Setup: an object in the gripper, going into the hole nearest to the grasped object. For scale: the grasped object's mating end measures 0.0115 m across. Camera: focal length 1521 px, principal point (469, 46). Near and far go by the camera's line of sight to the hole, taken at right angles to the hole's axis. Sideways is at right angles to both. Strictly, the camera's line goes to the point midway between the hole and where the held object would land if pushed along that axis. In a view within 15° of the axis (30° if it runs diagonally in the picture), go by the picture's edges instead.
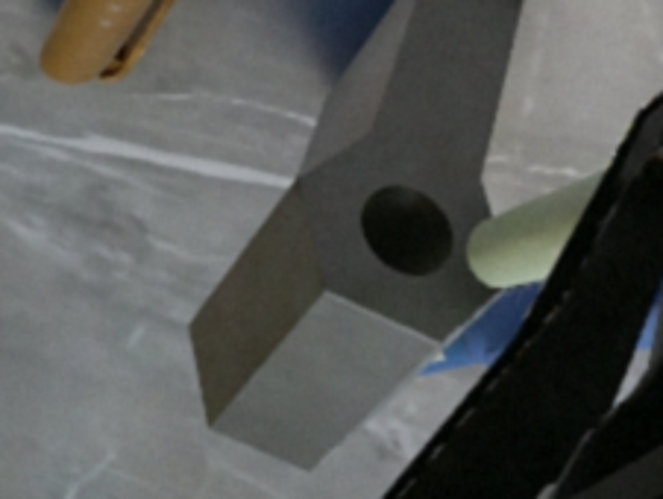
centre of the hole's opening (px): (407, 230)
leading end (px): (492, 254)
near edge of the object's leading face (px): (470, 276)
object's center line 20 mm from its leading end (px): (564, 231)
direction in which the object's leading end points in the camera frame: [-0.45, 0.26, 0.85]
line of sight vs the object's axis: 29°
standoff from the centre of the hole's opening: 5 mm
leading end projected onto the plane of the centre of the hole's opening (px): (476, 271)
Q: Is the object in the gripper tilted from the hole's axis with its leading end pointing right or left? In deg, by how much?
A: left, 12°
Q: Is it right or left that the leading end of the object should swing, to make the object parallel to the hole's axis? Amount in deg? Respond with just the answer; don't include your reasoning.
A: right, 12°
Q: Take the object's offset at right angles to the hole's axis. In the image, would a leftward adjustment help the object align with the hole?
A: Yes
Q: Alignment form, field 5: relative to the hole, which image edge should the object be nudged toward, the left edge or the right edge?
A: Left edge
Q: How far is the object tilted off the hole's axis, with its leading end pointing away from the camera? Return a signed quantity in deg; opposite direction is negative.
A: 15
